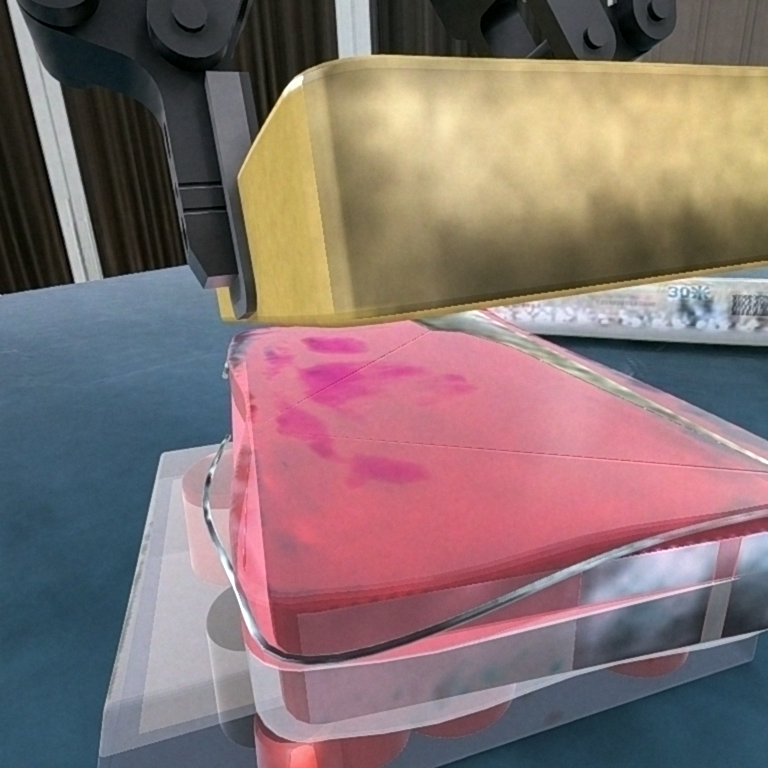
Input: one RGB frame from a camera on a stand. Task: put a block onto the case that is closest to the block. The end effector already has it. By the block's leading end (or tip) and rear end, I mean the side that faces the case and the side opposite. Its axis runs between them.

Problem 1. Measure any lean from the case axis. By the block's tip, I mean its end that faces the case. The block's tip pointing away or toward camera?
toward

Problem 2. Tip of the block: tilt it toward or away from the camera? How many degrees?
Away, 10.6°

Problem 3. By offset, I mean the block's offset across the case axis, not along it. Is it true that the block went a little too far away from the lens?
Yes

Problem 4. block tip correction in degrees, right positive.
-5.4

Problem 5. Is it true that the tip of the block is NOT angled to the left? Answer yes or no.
yes

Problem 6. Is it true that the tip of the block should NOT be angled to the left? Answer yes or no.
no
